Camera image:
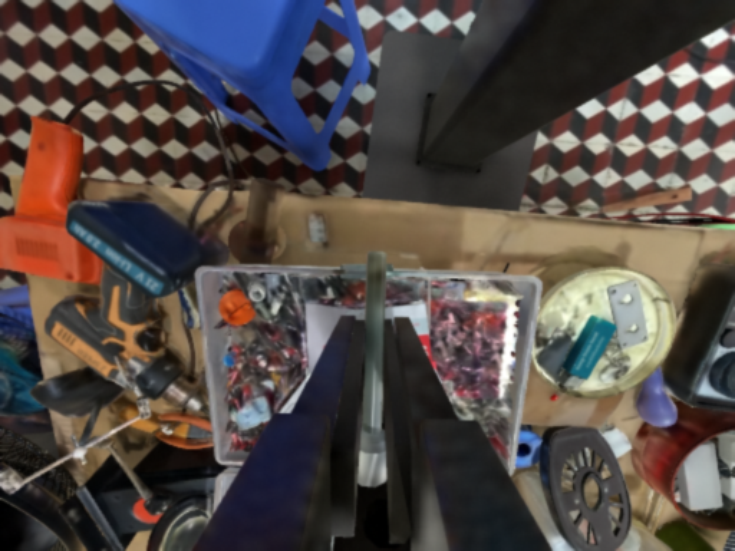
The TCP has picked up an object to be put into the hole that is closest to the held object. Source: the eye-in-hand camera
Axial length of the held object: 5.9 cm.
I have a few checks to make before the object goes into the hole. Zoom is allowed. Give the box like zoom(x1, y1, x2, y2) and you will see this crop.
zoom(190, 271, 470, 551)
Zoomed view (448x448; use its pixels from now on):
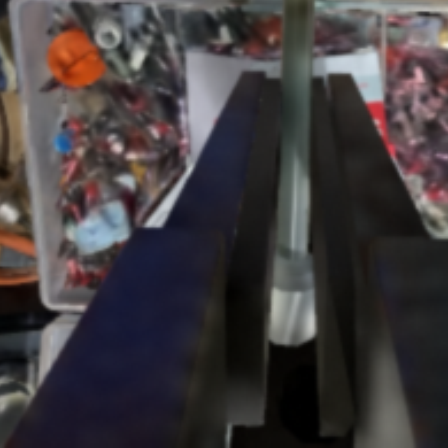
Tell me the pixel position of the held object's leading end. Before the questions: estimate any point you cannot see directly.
[287, 327]
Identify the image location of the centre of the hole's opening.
[314, 401]
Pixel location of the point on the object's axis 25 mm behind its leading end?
[294, 178]
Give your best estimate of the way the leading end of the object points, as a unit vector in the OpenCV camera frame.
[-0.05, 1.00, 0.05]
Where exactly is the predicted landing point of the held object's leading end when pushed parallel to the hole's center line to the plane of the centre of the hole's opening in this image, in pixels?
[281, 425]
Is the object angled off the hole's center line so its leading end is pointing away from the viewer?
No
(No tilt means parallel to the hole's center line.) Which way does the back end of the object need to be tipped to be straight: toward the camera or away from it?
The back end needs to be tipped toward the camera.
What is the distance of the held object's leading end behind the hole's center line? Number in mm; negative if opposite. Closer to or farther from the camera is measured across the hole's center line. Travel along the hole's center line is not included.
-4.7
